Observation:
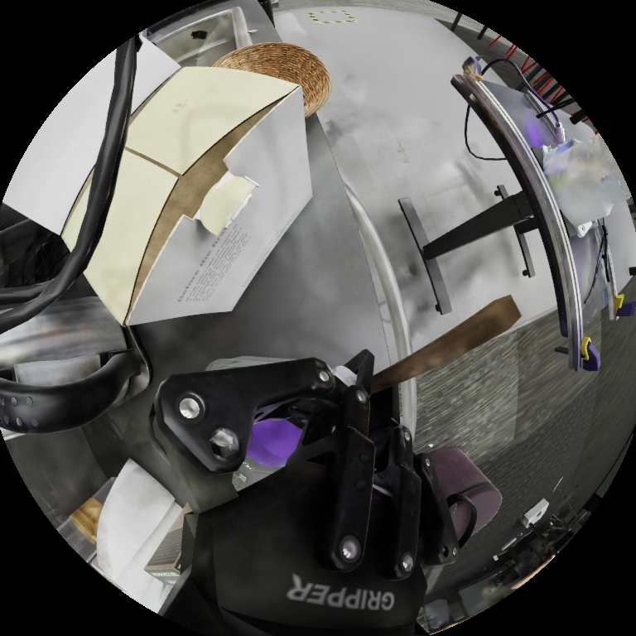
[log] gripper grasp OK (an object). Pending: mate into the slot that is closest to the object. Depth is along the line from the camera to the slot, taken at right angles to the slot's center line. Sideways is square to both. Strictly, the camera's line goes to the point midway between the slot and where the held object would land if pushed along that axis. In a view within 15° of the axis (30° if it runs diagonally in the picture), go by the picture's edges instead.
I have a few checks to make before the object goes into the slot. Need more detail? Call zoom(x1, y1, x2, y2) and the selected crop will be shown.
zoom(230, 370, 330, 470)
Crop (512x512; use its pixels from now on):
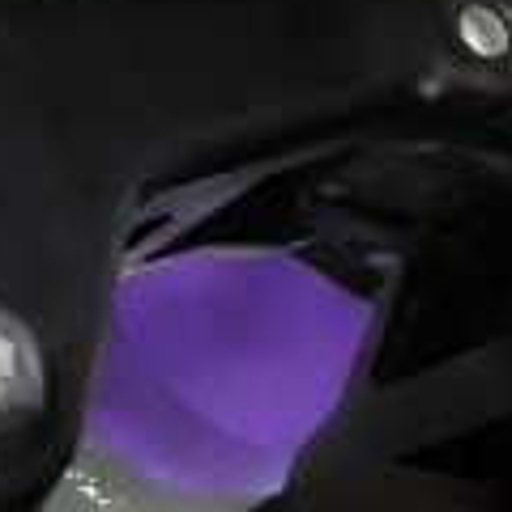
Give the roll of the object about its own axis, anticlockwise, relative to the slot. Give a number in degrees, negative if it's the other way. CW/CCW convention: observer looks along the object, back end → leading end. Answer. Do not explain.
-10
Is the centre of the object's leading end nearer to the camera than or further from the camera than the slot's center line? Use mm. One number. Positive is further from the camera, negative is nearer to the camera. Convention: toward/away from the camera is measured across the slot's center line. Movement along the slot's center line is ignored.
4.1
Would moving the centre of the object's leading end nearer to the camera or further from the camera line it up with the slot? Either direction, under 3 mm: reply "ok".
nearer
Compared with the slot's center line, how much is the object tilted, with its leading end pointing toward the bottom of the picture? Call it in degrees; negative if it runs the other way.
-11
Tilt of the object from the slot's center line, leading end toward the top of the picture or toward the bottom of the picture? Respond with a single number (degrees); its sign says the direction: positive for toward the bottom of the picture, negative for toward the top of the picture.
-11
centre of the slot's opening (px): [309, 245]
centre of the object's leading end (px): [337, 231]
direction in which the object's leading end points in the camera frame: [-0.59, 0.50, 0.64]
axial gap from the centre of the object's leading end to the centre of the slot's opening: 2.7 mm
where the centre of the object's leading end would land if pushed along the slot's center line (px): [330, 237]
